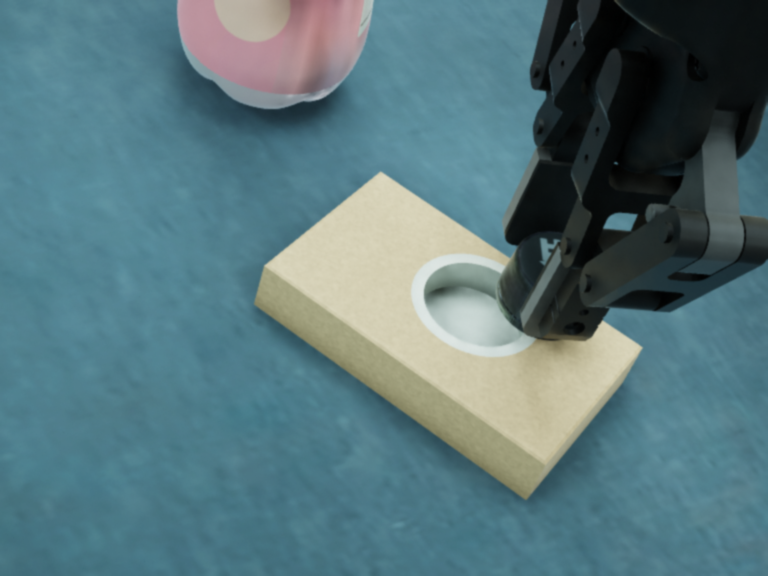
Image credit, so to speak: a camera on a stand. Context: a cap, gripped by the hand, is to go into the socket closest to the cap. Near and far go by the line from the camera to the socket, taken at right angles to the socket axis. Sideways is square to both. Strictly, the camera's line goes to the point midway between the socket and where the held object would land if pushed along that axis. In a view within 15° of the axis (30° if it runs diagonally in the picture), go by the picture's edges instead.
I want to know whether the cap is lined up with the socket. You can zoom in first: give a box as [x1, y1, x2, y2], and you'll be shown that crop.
[320, 100, 700, 480]
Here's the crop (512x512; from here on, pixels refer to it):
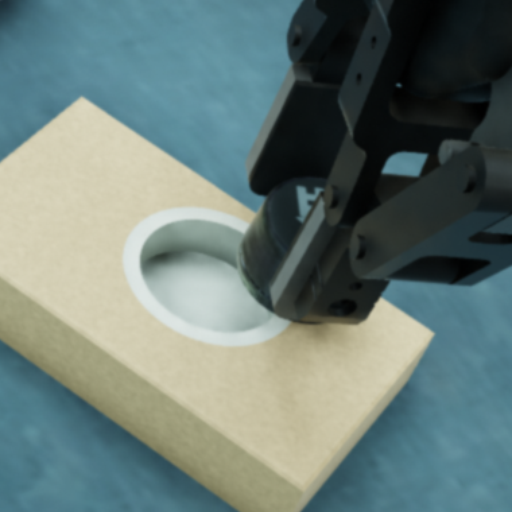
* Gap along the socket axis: 2.9 mm
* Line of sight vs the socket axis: 46 deg
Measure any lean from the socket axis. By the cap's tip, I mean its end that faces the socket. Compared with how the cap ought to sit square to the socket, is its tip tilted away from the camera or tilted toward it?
Away from the camera
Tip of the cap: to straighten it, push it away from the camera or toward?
Toward
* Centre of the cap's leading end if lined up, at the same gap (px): (215, 266)
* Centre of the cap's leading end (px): (297, 272)
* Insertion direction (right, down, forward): [-0.24, 0.66, 0.71]
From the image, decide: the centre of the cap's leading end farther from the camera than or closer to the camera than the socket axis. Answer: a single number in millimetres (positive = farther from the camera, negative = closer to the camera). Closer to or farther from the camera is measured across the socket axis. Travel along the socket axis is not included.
9.6
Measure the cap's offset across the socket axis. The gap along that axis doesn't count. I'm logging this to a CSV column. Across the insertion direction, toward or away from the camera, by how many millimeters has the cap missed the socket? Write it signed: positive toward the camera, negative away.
-9.6
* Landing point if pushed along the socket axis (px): (293, 280)
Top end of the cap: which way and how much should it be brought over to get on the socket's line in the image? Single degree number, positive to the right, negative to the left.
-2°
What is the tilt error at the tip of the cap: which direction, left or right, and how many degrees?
Left, 2°
